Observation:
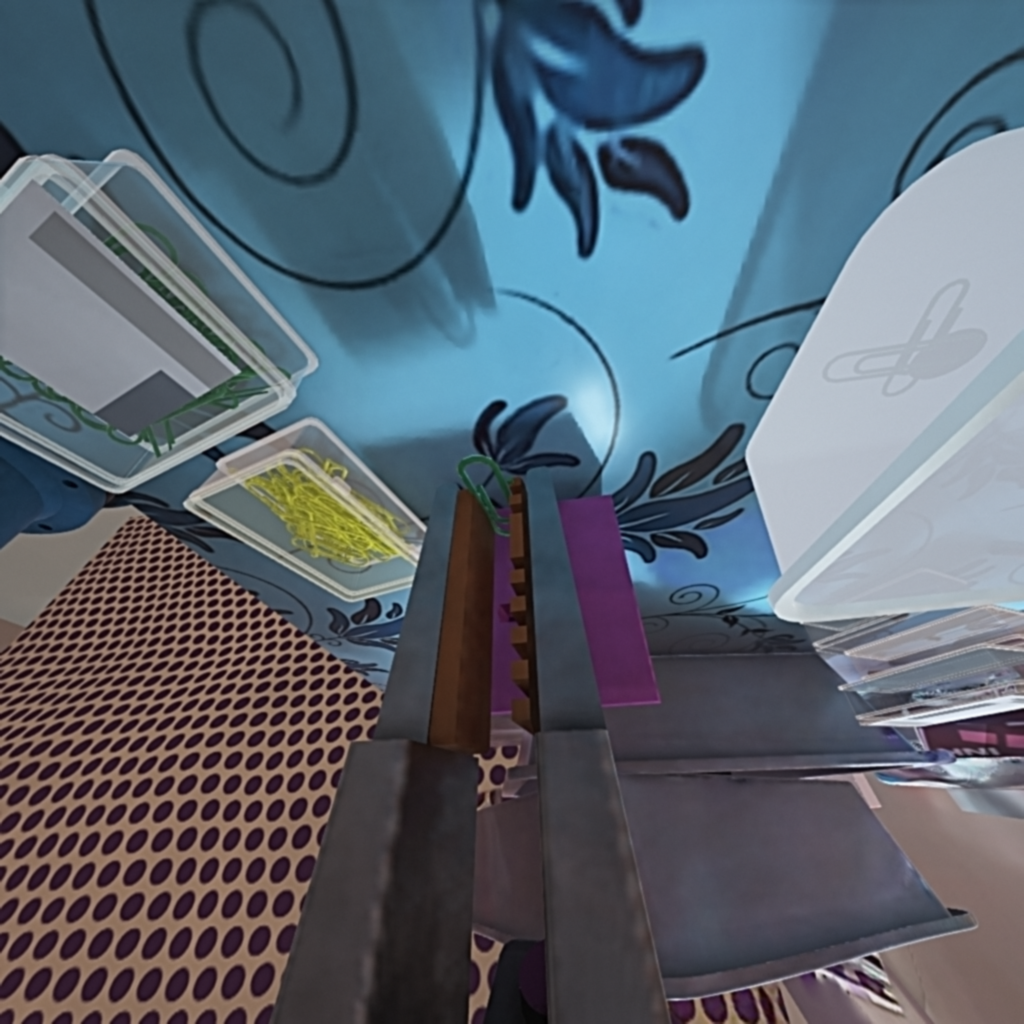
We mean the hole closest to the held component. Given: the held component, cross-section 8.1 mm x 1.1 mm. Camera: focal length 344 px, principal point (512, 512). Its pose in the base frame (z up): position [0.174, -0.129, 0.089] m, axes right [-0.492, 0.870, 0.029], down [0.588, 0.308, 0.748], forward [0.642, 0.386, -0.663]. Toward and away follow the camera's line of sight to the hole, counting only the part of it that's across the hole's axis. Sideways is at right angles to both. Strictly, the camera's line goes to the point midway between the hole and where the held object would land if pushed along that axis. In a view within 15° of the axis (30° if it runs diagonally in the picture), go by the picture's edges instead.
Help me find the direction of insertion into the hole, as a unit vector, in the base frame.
[0.76, 0.62, -0.21]
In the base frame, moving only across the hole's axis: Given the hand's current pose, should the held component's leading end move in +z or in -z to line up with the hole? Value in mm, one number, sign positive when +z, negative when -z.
9.2
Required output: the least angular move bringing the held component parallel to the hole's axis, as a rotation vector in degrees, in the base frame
[0, -1, -3]
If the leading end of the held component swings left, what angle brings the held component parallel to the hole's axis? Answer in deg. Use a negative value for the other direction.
3
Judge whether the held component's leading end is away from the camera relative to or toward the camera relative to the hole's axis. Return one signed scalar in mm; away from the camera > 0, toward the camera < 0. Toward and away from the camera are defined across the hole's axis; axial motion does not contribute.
7.3
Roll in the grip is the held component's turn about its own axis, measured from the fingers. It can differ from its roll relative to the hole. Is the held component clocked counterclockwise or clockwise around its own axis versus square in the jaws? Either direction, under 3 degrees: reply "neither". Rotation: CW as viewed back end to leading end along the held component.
neither
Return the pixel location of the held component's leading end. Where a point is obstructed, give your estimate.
(515, 534)
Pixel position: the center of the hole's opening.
(518, 611)
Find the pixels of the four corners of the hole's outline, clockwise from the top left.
(497, 604), (538, 600), (540, 619), (498, 623)
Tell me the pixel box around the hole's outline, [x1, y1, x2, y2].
[497, 600, 540, 623]
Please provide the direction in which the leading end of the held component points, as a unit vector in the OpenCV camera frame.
[0.21, 0.46, 0.86]
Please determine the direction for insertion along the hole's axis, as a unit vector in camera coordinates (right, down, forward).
[0.16, 0.48, 0.86]
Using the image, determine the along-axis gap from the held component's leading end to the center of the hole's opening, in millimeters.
32.2 mm
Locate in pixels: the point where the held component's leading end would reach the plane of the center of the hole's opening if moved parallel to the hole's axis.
(531, 578)
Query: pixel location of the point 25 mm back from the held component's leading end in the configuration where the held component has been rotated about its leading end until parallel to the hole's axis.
(492, 468)
